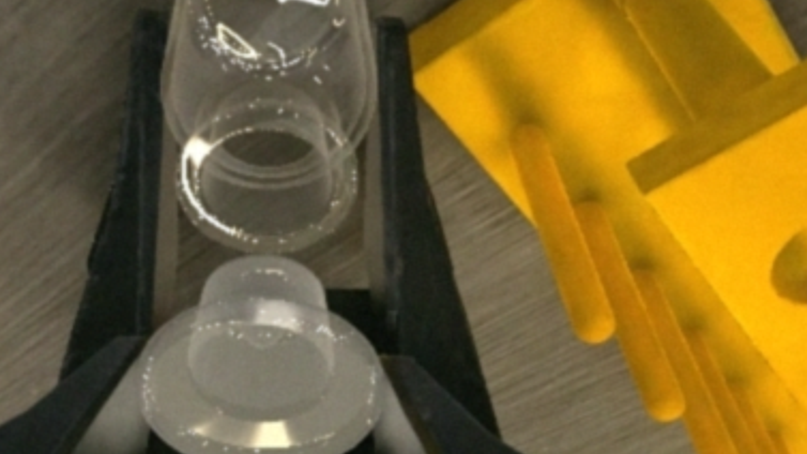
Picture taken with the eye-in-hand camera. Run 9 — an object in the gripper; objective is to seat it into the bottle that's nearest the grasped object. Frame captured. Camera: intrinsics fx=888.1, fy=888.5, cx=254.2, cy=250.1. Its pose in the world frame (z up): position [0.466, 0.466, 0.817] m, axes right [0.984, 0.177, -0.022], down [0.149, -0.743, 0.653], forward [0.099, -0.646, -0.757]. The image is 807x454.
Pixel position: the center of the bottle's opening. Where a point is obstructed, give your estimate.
(266, 187)
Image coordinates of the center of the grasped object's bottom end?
(263, 301)
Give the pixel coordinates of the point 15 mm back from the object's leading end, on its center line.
(260, 365)
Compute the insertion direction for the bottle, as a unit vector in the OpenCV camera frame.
[0.02, -0.65, 0.76]
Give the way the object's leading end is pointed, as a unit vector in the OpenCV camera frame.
[0.04, -0.64, 0.77]
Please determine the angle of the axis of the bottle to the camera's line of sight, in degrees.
37
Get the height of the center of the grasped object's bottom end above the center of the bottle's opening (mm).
18
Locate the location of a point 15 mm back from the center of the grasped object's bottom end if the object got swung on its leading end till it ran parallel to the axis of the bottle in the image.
(262, 366)
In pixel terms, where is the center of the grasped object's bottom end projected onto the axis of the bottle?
(265, 251)
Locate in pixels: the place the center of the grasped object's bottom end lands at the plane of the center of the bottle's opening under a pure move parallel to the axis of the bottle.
(264, 235)
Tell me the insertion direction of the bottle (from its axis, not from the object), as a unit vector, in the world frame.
[0.00, 0.00, -1.00]
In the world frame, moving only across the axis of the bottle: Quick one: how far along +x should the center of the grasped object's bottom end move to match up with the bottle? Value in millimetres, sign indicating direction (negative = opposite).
-2
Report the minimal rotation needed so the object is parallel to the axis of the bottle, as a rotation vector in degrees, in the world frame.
[1, 1, 0]
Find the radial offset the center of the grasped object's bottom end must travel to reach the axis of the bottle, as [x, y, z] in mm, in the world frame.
[-1.8, 11.1, 0.0]
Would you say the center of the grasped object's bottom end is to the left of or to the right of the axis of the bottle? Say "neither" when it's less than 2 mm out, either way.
neither
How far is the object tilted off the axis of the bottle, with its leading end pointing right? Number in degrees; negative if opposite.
1
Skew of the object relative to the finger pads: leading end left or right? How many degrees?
0°
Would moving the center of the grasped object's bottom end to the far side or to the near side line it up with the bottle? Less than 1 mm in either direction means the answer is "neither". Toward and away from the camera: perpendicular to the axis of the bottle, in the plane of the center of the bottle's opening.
near side
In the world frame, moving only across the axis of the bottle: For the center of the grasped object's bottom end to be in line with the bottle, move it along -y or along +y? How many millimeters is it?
11 mm +y
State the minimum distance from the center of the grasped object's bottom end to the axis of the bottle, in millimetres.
11
